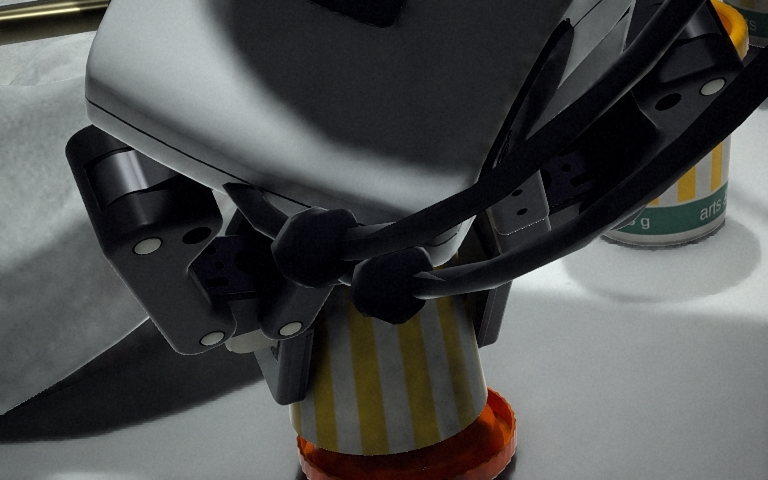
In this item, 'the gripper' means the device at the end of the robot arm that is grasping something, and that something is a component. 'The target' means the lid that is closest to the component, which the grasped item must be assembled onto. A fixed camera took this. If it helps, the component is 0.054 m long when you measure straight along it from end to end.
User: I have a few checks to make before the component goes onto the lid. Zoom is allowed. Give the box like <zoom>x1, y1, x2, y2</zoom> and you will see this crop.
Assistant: <zoom>220, 130, 570, 480</zoom>
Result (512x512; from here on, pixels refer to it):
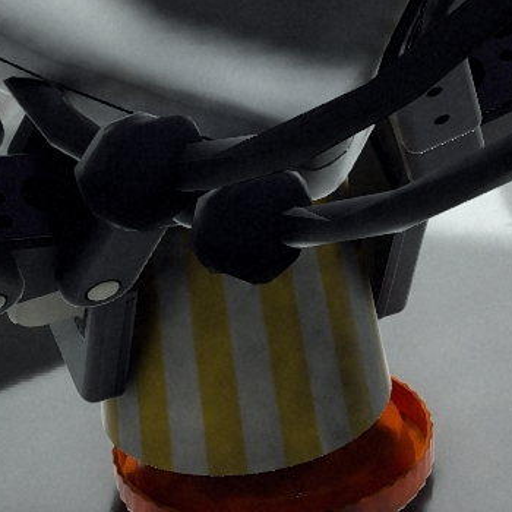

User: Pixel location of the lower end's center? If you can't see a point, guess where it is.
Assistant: [246, 399]

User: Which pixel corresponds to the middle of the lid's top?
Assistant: [271, 429]

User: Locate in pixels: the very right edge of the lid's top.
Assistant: [402, 416]

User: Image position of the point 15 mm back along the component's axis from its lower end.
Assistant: [235, 317]

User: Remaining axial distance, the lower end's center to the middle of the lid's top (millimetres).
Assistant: 9 mm

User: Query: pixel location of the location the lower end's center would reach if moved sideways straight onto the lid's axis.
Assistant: [266, 382]

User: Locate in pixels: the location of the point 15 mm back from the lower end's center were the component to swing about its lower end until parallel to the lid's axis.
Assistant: [238, 317]

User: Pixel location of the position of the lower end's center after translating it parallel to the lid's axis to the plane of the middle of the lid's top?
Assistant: [251, 446]

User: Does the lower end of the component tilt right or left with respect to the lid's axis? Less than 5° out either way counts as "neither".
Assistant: neither

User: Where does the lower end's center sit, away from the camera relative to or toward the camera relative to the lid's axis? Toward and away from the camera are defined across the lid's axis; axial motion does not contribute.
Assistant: toward

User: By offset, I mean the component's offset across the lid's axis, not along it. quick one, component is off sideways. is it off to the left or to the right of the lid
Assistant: to the left

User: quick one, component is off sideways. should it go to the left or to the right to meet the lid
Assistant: to the right

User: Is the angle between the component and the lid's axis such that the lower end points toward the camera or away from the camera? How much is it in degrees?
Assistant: 1° toward

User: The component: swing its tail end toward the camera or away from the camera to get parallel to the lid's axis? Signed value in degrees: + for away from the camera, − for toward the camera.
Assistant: -1
